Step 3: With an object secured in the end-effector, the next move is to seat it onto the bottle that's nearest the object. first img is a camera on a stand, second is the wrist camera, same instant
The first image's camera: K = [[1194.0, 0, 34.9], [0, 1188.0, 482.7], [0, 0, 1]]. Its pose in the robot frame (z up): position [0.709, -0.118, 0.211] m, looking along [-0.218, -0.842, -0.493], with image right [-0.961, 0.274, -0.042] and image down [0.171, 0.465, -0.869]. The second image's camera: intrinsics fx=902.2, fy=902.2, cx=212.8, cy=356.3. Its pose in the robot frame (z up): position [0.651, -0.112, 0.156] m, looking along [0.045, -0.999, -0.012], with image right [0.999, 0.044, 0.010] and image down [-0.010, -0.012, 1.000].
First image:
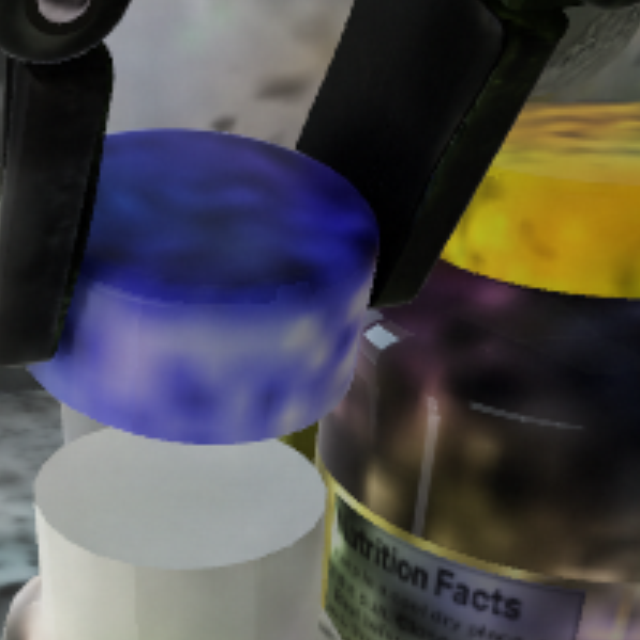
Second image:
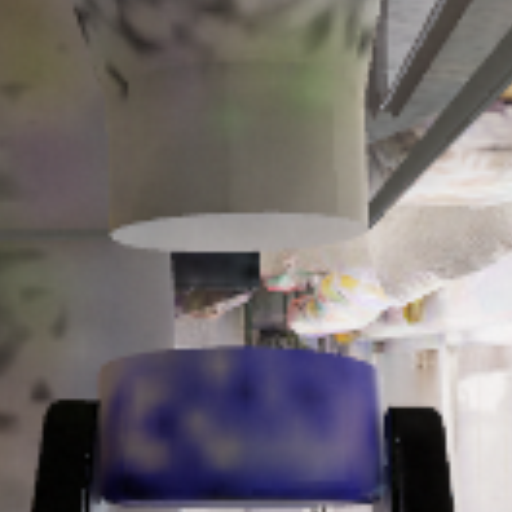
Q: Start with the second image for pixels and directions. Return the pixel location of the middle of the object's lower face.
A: (238, 373)

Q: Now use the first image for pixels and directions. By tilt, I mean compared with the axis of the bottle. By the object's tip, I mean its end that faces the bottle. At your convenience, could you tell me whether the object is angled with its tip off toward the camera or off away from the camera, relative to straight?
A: Away

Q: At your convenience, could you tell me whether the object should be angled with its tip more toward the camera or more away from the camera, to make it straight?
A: Toward

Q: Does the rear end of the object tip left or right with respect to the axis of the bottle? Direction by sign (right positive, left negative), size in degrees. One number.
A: 5

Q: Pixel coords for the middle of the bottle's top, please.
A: (179, 485)

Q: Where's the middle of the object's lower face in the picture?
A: (182, 342)

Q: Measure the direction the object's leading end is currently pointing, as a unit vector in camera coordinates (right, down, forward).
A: [-0.03, 0.77, 0.63]

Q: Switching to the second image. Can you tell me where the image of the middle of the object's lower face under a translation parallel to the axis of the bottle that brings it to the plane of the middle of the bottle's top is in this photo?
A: (237, 236)

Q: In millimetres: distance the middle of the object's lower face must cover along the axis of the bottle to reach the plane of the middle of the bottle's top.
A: 18.7 mm

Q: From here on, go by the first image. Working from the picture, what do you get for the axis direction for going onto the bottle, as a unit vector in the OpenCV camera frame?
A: [0.04, 0.87, 0.49]

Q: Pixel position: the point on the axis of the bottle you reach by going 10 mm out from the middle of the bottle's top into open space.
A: (180, 411)

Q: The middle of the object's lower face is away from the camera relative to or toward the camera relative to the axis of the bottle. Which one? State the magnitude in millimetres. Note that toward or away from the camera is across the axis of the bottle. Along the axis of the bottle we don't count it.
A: 0.1 mm away

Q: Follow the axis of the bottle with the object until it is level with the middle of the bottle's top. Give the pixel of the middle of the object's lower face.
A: (179, 484)

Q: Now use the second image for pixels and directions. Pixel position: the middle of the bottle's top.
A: (238, 236)

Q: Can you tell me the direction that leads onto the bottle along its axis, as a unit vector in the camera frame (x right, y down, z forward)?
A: [-0.01, -1.00, 0.01]

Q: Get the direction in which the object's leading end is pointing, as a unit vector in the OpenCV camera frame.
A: [0.00, -0.98, 0.19]

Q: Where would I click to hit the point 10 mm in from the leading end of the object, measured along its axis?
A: (239, 446)

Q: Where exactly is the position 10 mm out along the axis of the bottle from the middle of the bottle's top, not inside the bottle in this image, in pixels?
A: (238, 309)
